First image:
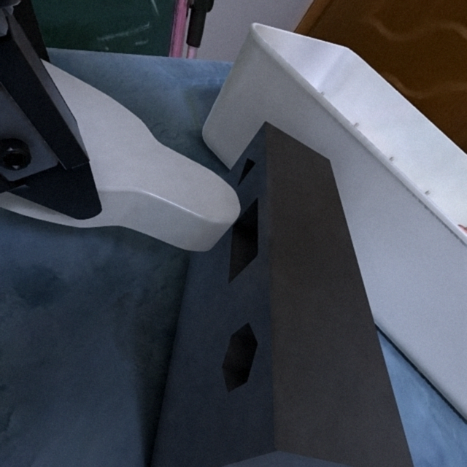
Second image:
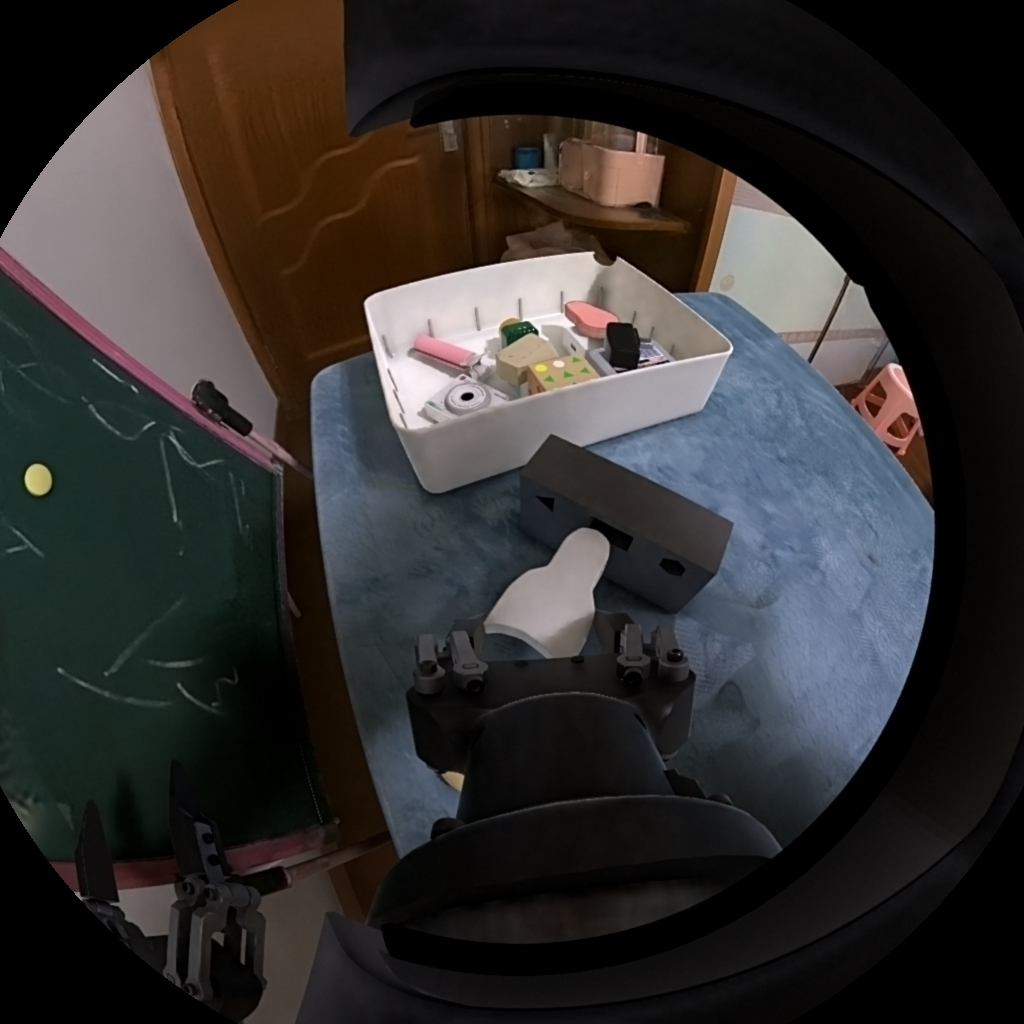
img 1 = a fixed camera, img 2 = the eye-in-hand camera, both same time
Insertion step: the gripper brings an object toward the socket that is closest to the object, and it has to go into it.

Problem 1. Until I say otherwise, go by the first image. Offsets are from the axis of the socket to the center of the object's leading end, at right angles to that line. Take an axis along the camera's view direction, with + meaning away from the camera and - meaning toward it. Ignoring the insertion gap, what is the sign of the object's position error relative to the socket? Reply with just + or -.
+
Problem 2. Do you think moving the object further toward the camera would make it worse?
No
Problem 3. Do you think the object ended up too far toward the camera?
No
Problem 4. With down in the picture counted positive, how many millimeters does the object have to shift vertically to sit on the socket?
3.2 mm
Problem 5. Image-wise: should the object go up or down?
Down
